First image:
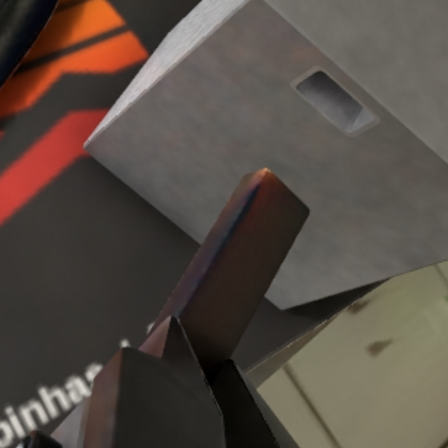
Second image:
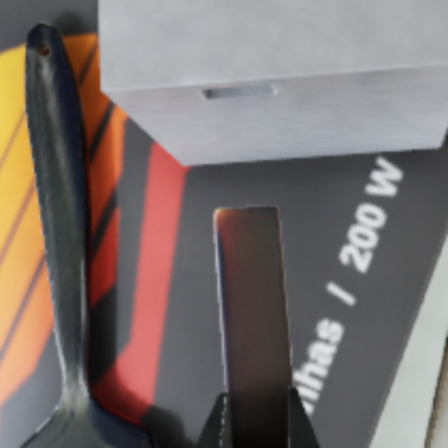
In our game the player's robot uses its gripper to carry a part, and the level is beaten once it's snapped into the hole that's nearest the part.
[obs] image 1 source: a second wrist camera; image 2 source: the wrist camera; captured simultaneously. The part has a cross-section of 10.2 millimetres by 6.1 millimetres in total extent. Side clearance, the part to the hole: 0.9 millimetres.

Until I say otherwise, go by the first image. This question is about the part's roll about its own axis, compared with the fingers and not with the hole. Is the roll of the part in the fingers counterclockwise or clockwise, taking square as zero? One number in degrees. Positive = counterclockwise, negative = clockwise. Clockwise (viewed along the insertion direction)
-8.4
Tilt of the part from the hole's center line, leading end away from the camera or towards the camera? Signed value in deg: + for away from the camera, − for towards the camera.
-0.3
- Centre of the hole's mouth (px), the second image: (239, 91)
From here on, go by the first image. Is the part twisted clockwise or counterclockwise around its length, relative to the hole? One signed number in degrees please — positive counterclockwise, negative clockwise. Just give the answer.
-9.3
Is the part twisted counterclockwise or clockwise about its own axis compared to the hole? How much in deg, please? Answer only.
9.3 degrees clockwise
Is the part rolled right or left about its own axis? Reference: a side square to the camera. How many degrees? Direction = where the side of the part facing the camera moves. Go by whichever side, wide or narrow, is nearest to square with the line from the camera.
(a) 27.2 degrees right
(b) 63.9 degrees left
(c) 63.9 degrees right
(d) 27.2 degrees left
a
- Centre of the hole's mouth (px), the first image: (334, 102)
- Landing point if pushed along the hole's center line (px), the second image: (238, 92)
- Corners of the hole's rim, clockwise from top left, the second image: (199, 89), (273, 83), (277, 94), (206, 99)
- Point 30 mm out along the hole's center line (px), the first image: (245, 249)
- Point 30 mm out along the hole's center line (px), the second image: (250, 280)
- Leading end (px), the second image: (245, 208)
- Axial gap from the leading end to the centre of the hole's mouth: 19 mm
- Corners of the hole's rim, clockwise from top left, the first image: (293, 86), (320, 68), (376, 118), (348, 134)
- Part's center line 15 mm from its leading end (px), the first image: (232, 271)
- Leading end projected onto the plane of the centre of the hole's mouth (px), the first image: (332, 102)
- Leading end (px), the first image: (278, 191)
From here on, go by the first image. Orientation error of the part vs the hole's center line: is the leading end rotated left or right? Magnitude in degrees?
1.2 degrees left
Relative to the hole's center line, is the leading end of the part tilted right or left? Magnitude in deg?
1.2 degrees left
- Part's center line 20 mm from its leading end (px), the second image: (255, 339)
